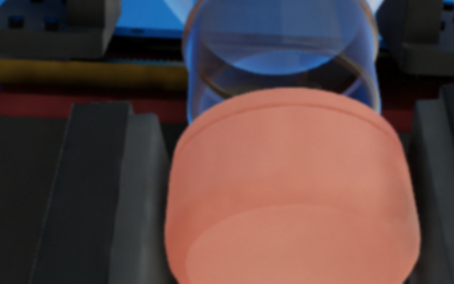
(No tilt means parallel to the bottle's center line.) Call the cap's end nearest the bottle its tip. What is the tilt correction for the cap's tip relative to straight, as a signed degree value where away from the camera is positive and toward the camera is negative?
+3°
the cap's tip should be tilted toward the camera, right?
no
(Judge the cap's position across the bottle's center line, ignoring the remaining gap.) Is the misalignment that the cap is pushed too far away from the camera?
Yes
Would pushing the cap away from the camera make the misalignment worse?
Yes
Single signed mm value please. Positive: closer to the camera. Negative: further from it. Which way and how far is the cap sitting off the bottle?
-4
